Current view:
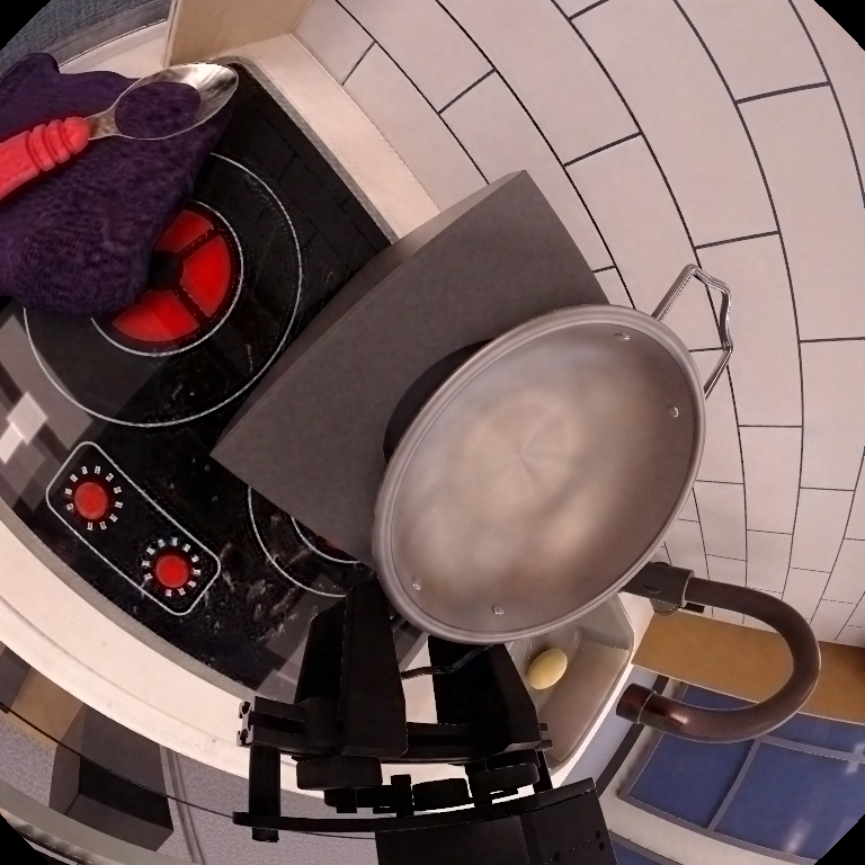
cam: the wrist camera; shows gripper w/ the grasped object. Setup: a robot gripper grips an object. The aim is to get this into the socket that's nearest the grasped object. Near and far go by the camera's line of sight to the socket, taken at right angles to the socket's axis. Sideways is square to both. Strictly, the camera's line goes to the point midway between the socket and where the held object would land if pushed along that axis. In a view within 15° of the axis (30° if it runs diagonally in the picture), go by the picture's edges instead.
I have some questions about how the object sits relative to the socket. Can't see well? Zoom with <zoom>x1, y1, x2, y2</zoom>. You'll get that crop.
<zoom>240, 200, 700, 660</zoom>
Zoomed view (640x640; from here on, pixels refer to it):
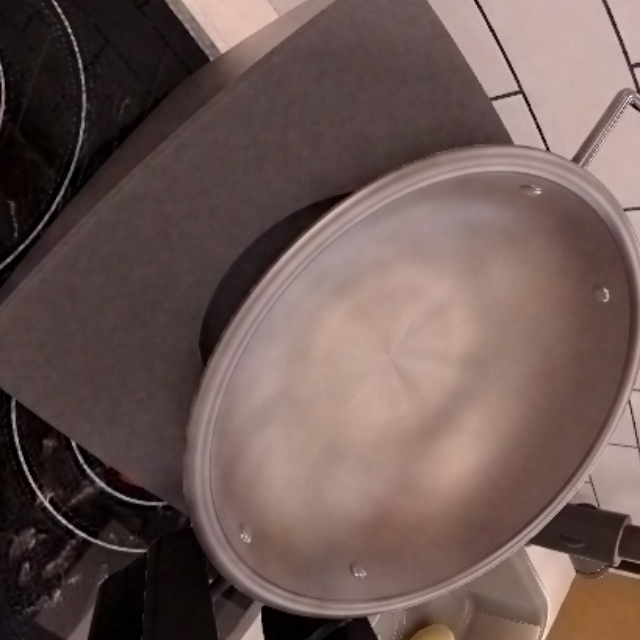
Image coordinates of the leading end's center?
(388, 355)
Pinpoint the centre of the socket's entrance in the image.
(368, 351)
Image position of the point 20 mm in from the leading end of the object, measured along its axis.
(436, 402)
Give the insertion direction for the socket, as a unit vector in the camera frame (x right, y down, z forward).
[-0.13, -0.52, 0.84]
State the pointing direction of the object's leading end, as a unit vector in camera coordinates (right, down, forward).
[-0.28, -0.40, 0.87]
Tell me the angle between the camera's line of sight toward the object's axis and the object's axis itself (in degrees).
40
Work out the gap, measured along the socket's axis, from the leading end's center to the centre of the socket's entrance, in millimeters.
6.2
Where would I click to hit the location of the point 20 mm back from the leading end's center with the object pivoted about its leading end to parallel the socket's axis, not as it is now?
(419, 414)
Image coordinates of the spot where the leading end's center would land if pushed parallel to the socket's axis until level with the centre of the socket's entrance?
(380, 339)
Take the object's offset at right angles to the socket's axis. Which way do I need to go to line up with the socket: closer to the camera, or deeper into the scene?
Deeper into the scene.
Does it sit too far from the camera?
No.
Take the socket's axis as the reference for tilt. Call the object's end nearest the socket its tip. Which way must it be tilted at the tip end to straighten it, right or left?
right
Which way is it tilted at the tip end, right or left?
left
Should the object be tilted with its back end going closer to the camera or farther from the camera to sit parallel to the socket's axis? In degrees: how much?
1° farther
